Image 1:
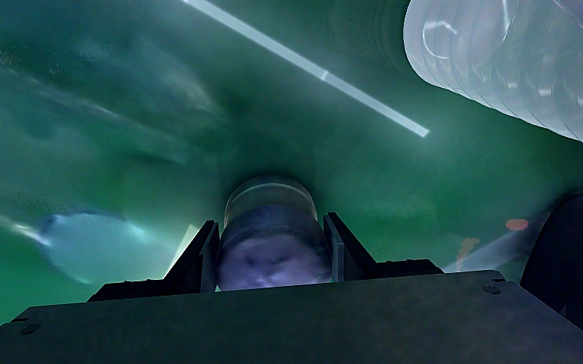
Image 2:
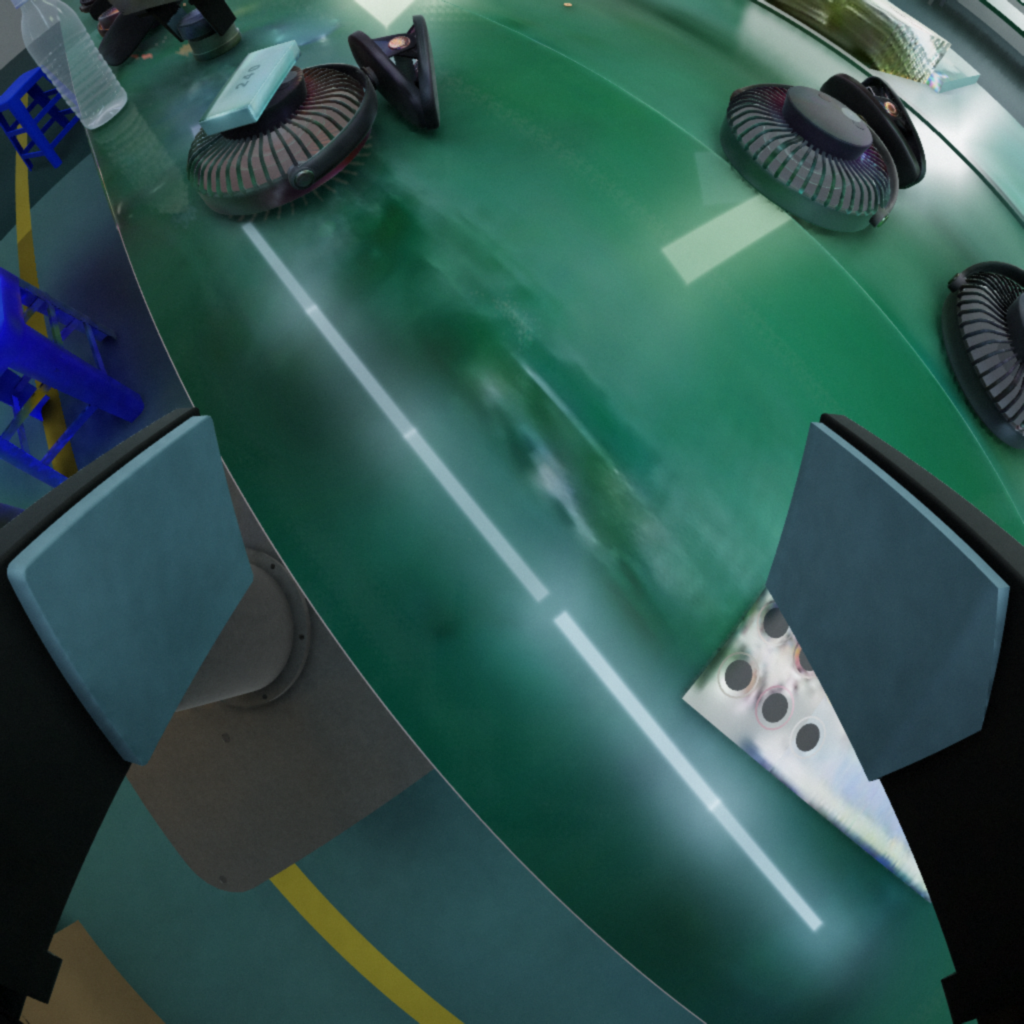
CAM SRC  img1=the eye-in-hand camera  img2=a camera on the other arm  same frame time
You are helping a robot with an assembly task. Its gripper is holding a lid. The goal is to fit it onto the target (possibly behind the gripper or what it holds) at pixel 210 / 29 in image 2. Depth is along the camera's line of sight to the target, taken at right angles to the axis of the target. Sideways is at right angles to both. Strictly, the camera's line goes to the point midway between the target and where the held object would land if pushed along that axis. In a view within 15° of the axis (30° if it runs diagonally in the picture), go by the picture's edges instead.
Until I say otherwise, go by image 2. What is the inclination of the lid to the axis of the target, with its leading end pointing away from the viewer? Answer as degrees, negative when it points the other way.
2

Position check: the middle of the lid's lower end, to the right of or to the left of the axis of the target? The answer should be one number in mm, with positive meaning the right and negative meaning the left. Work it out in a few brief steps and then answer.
Leading end at [206, 25], target at [210, 29]
Gap along the axis ≈ 8.4 mm
Pushed straight on, it lands at [208, 30]
Its miss has a component of 1.8 px to the left
Scale that way ≈ 0.86 px/mm
Offset = 1.8 / 0.86 = 2.1 mm
Answer: -2.1
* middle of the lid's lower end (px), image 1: [273, 248]
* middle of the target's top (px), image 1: [272, 242]
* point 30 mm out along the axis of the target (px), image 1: [275, 281]
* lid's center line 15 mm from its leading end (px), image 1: [274, 268]
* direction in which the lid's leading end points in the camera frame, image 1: [-0.08, -0.49, 0.87]
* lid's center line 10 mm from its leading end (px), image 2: [203, 19]
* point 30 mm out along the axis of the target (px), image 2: [201, 11]
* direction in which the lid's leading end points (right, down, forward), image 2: [-0.02, 0.16, 0.99]
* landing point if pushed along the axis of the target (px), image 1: [272, 239]

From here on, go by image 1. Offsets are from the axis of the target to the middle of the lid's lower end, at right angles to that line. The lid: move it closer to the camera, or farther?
Farther
